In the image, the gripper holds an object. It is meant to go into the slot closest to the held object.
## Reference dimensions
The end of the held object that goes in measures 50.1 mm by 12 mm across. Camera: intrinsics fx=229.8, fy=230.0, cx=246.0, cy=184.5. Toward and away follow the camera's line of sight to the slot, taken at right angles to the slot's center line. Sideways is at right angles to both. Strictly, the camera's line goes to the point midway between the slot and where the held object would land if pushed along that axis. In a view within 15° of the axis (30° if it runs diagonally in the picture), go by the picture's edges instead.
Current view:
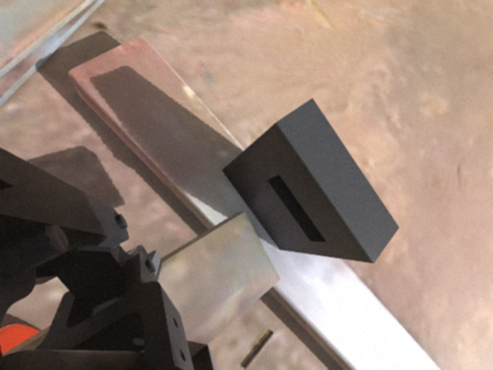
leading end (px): (258, 245)
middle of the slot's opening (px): (295, 210)
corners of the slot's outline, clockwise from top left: (267, 180), (279, 174), (326, 242), (310, 241)
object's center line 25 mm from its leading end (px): (227, 268)
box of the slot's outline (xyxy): [267, 174, 326, 242]
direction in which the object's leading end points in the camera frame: [0.77, -0.43, 0.47]
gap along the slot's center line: 3.47 cm
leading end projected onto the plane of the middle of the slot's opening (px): (292, 212)
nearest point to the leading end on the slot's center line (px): (260, 243)

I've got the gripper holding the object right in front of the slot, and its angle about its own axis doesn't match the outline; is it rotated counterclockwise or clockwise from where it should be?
It's rotated 3° clockwise from where it should be.

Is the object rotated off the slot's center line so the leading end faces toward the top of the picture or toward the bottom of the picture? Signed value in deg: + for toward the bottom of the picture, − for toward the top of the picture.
6

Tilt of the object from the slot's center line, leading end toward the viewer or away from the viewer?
away

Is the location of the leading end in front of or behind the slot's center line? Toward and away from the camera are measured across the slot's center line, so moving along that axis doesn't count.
behind

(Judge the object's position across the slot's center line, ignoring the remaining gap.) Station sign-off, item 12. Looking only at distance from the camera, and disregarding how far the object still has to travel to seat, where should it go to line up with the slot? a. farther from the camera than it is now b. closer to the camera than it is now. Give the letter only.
b
